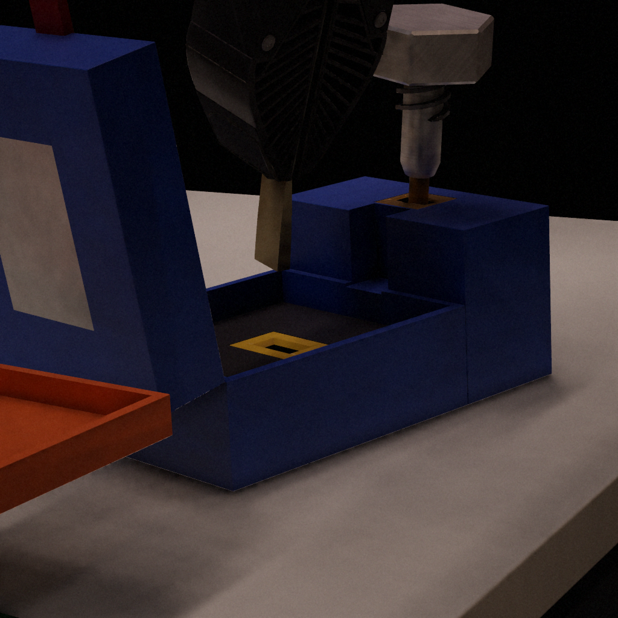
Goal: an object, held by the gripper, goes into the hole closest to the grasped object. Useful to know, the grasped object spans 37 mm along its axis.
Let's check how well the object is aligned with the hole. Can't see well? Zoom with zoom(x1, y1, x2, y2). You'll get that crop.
zoom(150, 140, 400, 390)
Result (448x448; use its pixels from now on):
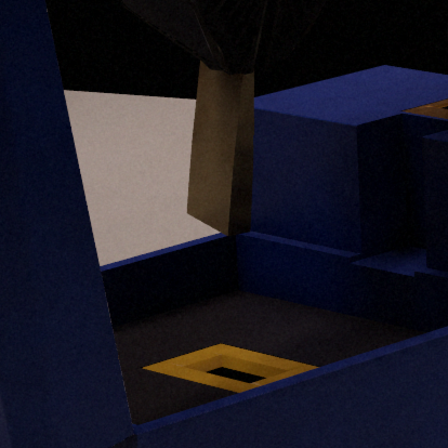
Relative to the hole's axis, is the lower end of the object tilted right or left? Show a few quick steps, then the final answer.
Lower end at (218, 222)
20 mm back along its center line: (225, 103)
If it were straight, that would be at (211, 99)
The difference has a component of 13.2 px right
At about 6.38 px/mm, that's 13.2 / 6.38 = 2.1 mm
Its upper end leans asin(2.1 / 20) = 6° that way, so its lower end points left
Answer: Left
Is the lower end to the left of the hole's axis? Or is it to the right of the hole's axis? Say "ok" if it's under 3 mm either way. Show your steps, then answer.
Lower end at (218, 222), hole at (235, 368)
Gap along the axis ≈ 24.5 mm
Pushed straight in, it lands at (226, 371)
Its miss has a component of 9.6 px left
Scale that way ≈ 6.24 px/mm
Offset = 9.6 / 6.24 = 1.5 mm
Answer: ok
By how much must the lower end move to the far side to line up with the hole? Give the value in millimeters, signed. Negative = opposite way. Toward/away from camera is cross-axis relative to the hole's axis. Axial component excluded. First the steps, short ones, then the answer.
Lower end at (218, 222), hole at (235, 368)
Gap along the axis ≈ 24.5 mm
Pushed straight in, it lands at (226, 371)
Its miss has a component of 2.1 px to the near side
Scale that way ≈ 1.74 px/mm
Offset = 2.1 / 1.74 = 1.2 mm
Answer: 1.2
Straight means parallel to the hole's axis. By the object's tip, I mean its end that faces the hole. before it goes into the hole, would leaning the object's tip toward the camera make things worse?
no
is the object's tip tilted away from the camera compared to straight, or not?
yes
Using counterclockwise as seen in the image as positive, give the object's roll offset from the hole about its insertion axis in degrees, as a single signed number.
-8
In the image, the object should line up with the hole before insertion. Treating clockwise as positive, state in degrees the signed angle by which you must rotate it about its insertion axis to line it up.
-8°
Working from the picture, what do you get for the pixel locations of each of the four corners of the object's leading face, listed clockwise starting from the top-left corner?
(186, 213), (209, 209), (250, 232), (227, 236)
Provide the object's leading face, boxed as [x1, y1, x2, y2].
[186, 209, 250, 236]
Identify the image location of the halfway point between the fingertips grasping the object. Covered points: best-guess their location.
(201, 35)
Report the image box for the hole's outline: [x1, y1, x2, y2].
[187, 355, 284, 382]
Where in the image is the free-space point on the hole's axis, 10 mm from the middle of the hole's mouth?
(232, 308)
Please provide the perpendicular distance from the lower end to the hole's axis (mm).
2.0
